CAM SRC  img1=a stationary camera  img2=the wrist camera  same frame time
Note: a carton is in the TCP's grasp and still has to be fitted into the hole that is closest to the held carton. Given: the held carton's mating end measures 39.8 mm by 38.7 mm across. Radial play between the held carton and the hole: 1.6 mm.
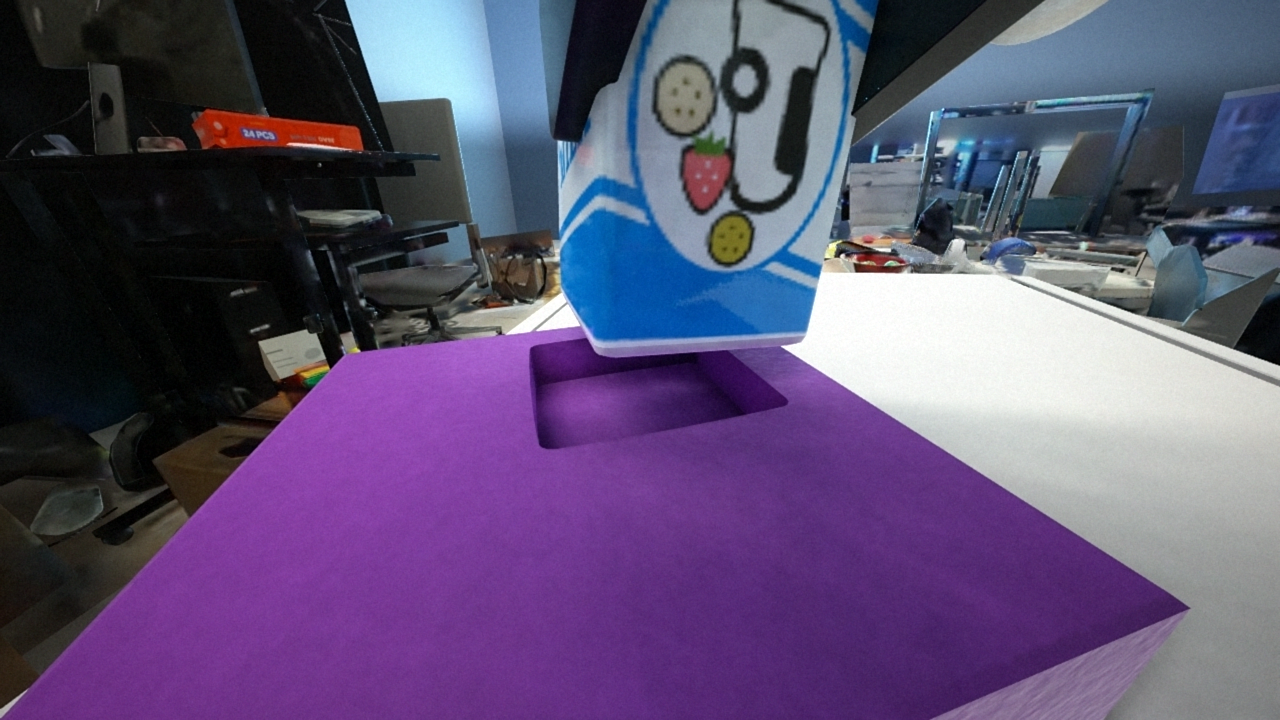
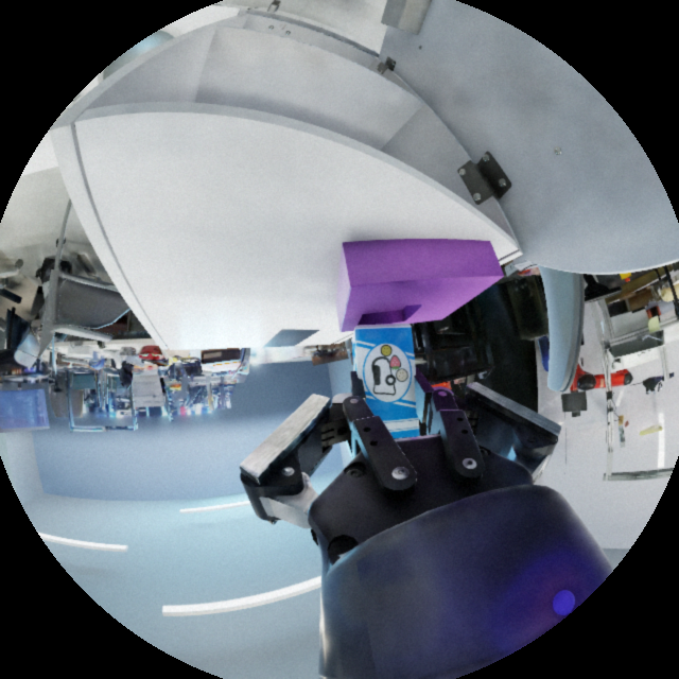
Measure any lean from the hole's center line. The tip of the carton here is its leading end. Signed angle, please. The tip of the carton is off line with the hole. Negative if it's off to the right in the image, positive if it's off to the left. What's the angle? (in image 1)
5°
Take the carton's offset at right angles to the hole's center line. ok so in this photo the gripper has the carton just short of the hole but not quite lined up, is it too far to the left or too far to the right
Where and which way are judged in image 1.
too far to the right
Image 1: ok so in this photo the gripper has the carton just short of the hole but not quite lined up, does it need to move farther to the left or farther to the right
farther to the left
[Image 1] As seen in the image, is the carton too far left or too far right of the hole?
Too far right
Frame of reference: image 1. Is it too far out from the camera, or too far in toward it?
Too far out from the camera, 6 mm.
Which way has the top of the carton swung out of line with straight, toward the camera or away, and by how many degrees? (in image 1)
Away from the camera, 2°
